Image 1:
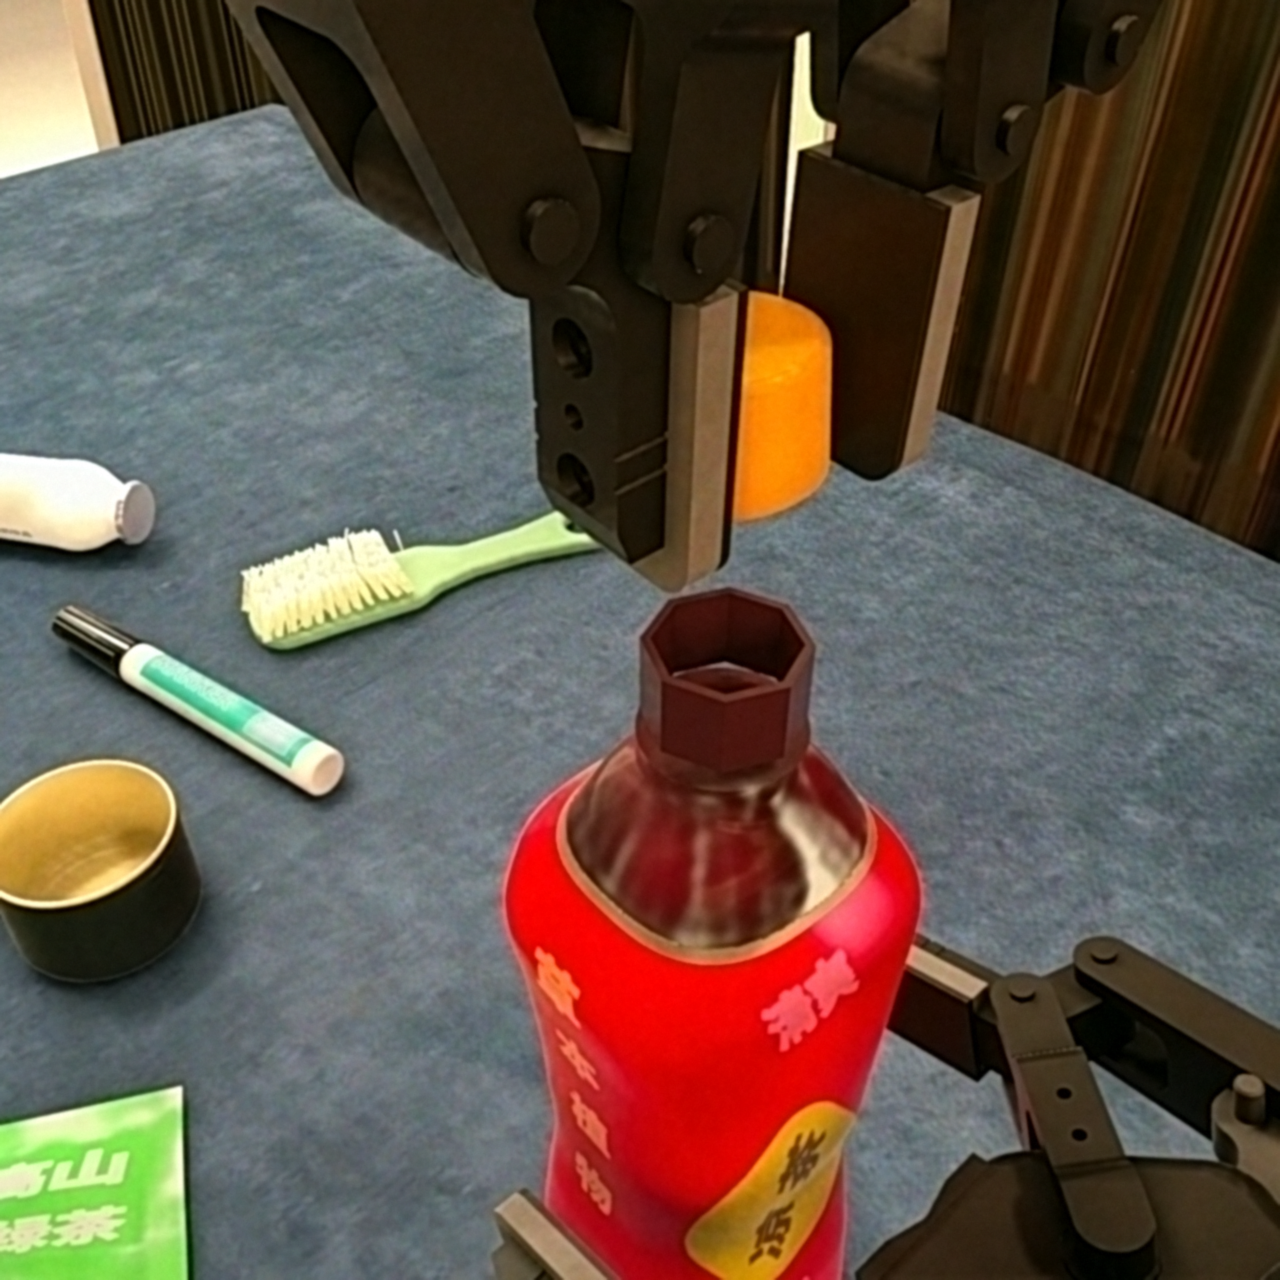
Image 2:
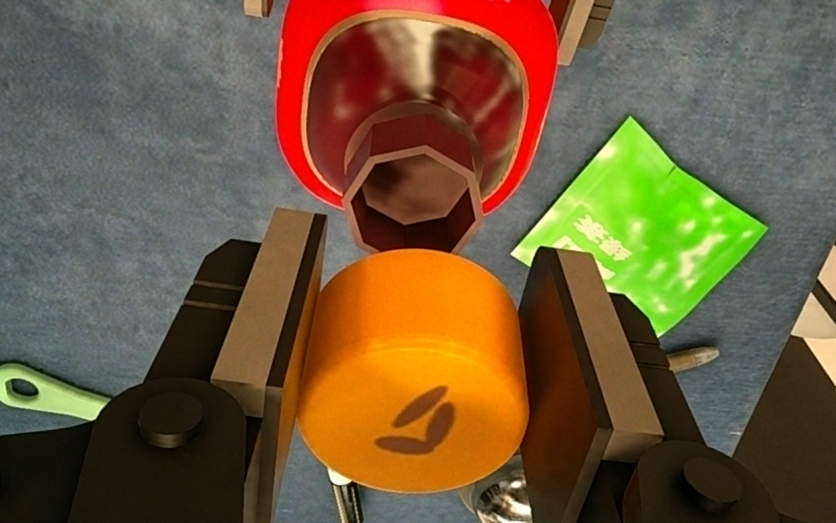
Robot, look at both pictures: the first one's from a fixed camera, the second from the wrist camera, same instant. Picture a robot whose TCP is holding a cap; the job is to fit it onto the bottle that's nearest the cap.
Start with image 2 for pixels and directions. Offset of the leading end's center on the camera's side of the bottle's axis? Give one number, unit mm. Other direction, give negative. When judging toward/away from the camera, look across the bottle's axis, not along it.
-4.0
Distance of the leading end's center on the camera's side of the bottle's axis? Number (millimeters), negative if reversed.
-4.0
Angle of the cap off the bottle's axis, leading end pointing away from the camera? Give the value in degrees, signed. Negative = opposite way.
-5
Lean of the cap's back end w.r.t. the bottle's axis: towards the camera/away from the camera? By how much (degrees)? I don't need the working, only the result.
away, 5 deg
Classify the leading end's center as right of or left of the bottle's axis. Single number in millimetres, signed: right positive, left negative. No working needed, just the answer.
0.2
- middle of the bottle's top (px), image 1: [727, 641]
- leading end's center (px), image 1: [711, 462]
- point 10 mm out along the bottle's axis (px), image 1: [730, 586]
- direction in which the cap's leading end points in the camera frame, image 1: [0.06, 0.80, 0.60]
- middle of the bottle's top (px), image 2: [413, 211]
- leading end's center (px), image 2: [414, 330]
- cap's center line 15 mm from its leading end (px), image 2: [412, 409]
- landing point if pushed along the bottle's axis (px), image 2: [414, 230]
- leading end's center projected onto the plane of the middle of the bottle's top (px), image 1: [704, 630]
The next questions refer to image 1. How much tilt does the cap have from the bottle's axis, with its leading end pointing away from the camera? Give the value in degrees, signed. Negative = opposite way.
-3
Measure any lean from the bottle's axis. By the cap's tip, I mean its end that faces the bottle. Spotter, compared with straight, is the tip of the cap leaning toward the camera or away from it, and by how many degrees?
Toward the camera, 3°
